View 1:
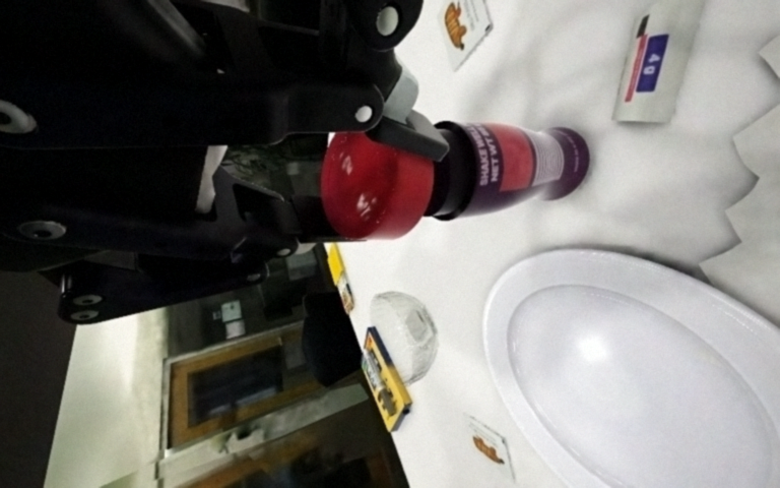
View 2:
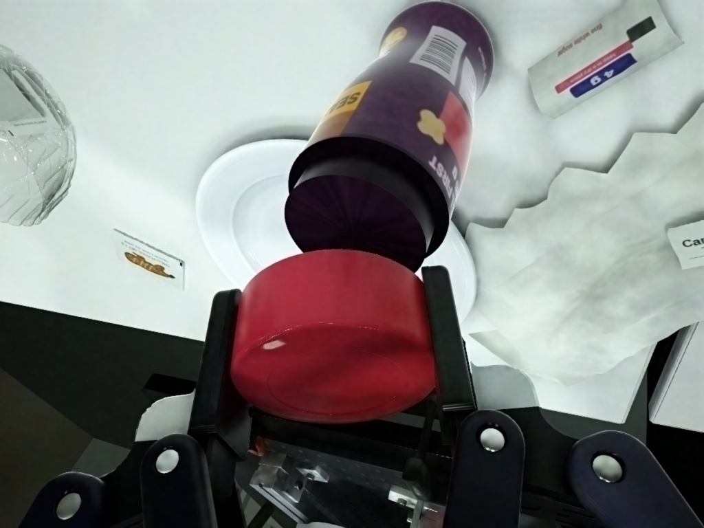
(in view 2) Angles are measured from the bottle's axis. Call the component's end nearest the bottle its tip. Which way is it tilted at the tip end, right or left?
left
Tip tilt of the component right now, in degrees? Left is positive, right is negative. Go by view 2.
+20°
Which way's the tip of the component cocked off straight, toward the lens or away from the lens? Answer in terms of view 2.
Away
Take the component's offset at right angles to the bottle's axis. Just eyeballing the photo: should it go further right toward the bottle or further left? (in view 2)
It should go further left.
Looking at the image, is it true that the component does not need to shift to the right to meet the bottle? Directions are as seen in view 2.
Yes
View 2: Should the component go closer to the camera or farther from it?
Closer
